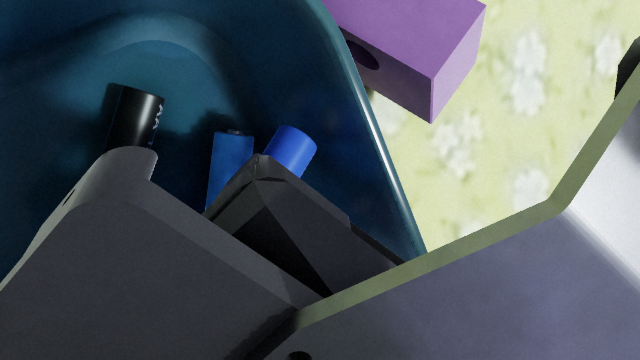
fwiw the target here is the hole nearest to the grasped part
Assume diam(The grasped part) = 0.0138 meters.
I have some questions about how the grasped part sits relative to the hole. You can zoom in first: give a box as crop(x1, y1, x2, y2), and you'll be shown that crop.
crop(210, 0, 430, 220)
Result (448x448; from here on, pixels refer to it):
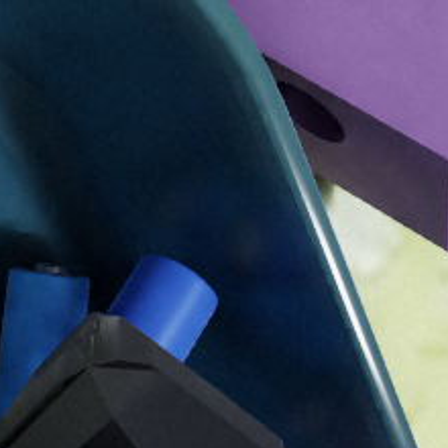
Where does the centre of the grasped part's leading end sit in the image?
[184, 272]
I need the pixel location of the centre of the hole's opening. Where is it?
[306, 112]
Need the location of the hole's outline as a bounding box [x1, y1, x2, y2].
[268, 80, 345, 143]
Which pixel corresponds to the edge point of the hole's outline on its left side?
[269, 83]
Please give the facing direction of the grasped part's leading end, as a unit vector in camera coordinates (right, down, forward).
[0.48, -0.82, 0.30]
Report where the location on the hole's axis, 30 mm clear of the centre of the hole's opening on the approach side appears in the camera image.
[196, 260]
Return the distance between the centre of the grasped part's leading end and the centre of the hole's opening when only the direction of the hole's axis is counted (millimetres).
33 mm
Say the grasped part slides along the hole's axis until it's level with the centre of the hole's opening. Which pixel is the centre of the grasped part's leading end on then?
[307, 107]
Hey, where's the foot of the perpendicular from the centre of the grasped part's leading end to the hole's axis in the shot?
[185, 275]
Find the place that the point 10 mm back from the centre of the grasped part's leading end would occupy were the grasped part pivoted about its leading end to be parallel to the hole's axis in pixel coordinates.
[146, 324]
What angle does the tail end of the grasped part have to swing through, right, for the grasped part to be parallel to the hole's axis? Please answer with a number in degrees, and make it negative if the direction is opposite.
-5
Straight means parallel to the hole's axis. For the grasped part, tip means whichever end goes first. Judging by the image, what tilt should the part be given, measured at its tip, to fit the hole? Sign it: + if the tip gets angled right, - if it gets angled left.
5°
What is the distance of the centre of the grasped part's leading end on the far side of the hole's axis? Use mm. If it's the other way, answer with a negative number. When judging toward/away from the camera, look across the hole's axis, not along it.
-2
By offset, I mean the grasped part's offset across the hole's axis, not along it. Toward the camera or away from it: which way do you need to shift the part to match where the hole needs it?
Away
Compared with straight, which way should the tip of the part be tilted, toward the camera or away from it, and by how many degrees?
Toward the camera, 11°
